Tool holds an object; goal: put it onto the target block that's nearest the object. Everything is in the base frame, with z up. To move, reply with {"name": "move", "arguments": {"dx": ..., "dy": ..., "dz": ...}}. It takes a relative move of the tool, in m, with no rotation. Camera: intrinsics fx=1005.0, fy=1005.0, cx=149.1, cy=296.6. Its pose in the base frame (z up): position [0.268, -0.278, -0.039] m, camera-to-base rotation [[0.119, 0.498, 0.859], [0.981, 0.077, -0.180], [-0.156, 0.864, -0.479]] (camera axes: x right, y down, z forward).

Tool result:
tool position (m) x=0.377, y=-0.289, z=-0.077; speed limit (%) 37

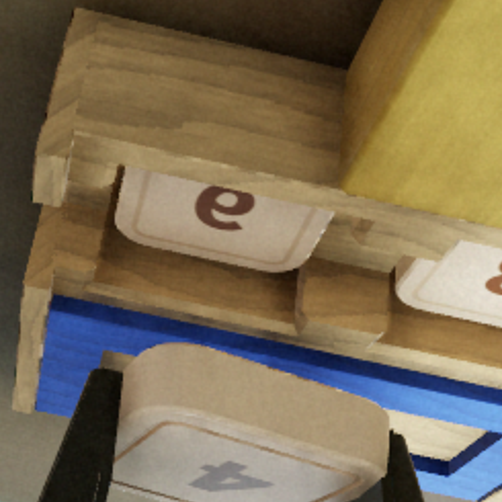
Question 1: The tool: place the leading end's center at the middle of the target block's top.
{"name": "move", "arguments": {"dx": 0.007, "dy": -0.005, "dz": -0.032}}
